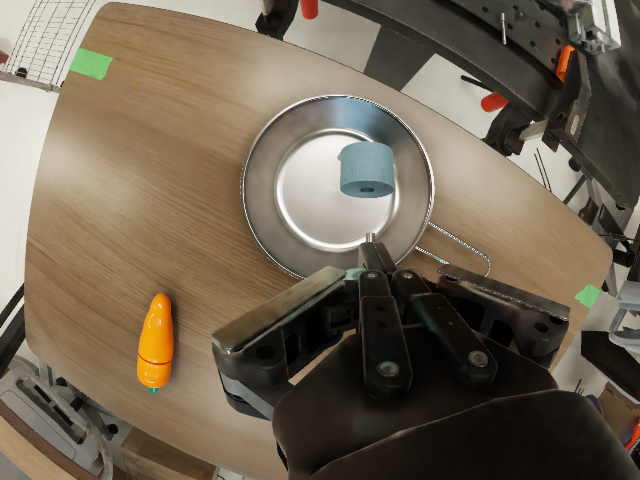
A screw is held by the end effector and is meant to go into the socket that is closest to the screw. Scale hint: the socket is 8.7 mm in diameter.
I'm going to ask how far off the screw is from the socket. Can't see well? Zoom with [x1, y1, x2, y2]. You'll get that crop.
[320, 170, 420, 270]
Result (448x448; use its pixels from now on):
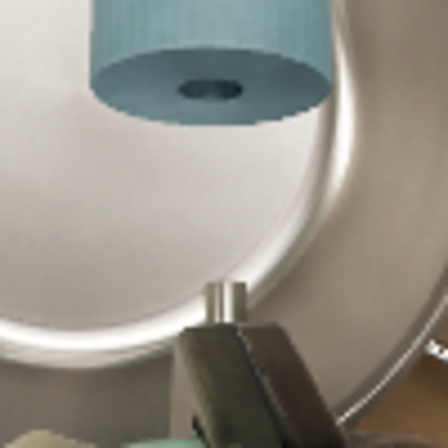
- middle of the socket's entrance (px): (210, 90)
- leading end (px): (224, 282)
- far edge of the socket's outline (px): (210, 101)
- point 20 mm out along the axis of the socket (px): (209, 238)
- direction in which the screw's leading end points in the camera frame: [-0.03, -0.99, 0.10]
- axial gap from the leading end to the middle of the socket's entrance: 25.5 mm
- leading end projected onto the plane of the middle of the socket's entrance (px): (225, 91)
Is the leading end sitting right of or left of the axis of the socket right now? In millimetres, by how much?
2.0 mm right
